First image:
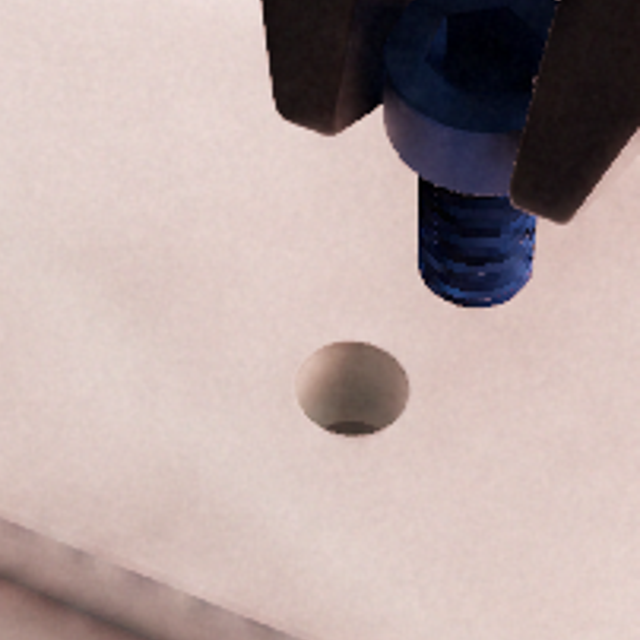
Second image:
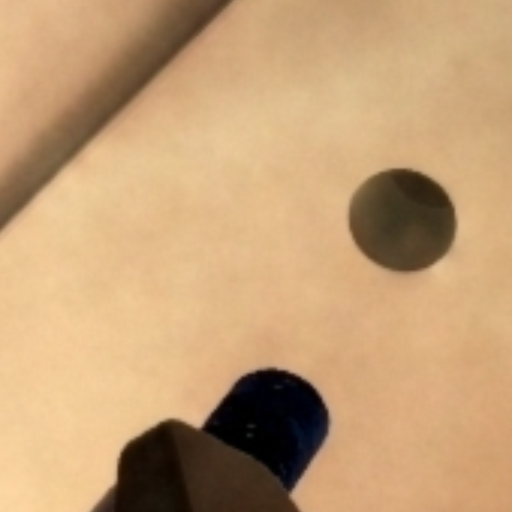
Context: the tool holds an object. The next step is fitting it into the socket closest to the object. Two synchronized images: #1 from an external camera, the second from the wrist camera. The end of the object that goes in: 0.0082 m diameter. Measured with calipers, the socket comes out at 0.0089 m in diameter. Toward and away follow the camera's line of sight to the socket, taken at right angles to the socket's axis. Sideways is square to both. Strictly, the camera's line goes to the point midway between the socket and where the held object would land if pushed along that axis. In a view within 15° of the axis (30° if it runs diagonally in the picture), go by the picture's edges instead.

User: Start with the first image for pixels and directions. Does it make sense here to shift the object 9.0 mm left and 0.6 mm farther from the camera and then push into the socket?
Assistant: Not yet. Tilt the object's back end 3.0 deg farther from the camera, pivoting on its leading end. Then make that move, and push it straight in.
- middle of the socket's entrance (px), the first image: (351, 387)
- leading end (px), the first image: (474, 265)
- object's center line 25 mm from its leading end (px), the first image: (487, 77)
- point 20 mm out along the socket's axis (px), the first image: (349, 258)
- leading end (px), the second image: (279, 413)
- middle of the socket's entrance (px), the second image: (401, 221)
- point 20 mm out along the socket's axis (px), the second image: (340, 326)
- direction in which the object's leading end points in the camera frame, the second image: [0.38, -0.48, 0.79]
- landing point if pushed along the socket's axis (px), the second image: (346, 299)
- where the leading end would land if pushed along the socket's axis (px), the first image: (465, 400)
